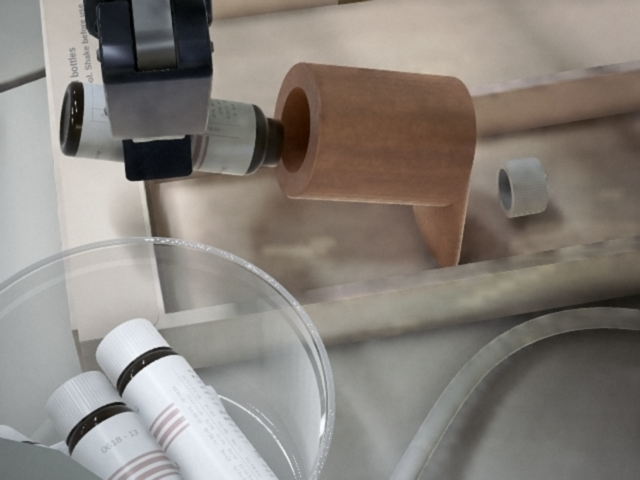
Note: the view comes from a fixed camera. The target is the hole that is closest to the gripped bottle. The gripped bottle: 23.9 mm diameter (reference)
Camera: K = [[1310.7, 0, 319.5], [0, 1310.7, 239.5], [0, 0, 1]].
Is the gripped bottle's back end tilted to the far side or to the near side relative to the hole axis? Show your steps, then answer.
Leading end at (276, 143)
50 mm back along its center line: (127, 125)
If it were straight, that would be at (128, 132)
The difference has a component of 1.3 px to the far side
At about 0.72 px/mm, that's 1.3 / 0.72 = 1.8 mm
Its back end leans asin(1.8 / 50) = 2° that way, so its leading end points to the near side
So: far side
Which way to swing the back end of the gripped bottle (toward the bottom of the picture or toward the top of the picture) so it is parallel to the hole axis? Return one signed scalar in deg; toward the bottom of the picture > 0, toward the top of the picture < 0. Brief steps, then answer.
Leading end at (276, 143)
50 mm back along its center line: (127, 125)
If it were straight, that would be at (128, 132)
The difference has a component of 7.1 px toward the top of the picture
At about 3.15 px/mm, that's 7.1 / 3.15 = 2.3 mm
Its back end leans asin(2.3 / 50) = 3° that way, so its leading end points toward the bottom of the picture
So: 3
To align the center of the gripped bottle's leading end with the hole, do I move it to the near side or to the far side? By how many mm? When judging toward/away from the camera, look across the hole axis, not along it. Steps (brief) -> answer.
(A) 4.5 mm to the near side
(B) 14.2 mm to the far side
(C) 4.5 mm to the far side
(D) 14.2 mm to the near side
Leading end at (276, 143), hole at (294, 130)
Gap along the axis ≈ 7.8 mm
Pushed straight in, it lands at (298, 144)
Its miss has a component of 4.7 px to the near side
Scale that way ≈ 1.04 px/mm
Offset = 4.7 / 1.04 = 4.5 mm
So: C
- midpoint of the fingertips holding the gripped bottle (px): (157, 143)
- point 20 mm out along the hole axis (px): (238, 126)
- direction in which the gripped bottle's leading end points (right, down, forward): [0.94, 0.09, 0.34]
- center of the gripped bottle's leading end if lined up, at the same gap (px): (272, 128)
